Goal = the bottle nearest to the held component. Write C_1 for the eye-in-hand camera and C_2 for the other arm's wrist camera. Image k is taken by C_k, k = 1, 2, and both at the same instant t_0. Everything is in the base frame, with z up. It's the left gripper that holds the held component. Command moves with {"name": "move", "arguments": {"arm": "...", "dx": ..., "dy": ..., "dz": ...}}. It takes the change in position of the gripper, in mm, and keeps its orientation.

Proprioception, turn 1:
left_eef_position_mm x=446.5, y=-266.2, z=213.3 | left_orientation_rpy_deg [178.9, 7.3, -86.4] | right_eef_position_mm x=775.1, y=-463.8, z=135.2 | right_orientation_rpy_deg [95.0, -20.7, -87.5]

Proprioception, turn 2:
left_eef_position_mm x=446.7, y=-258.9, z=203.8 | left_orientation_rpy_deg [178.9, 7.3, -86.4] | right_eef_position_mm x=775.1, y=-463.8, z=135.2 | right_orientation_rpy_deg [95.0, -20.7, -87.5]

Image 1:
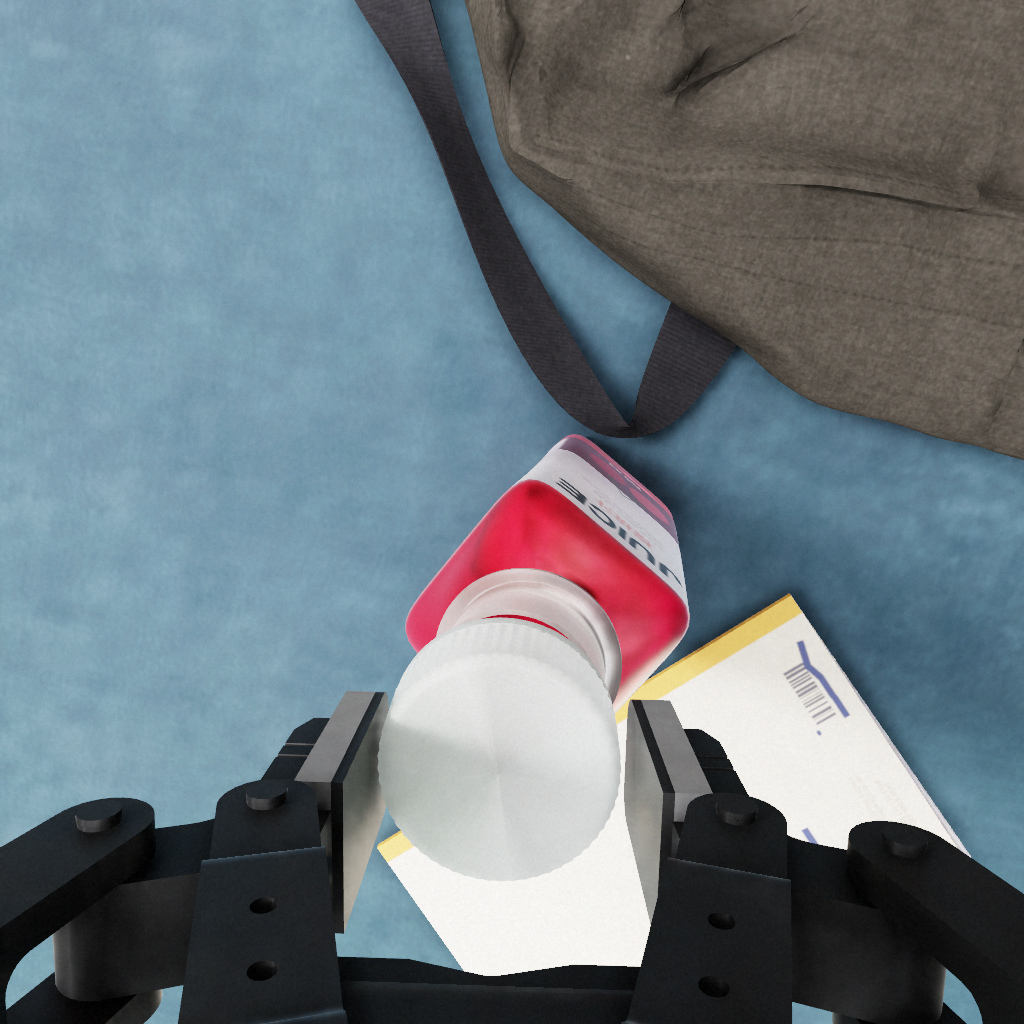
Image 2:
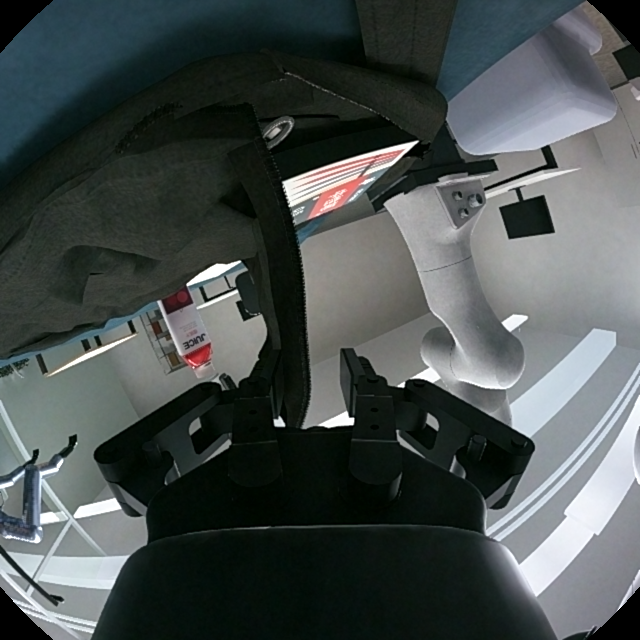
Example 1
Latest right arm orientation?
[95.0, -20.7, -87.5]
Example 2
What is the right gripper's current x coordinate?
775.1
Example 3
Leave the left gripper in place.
{"name": "move", "arguments": {"arm": "left", "dx": 0.0, "dy": 0.0, "dz": 0.0}}
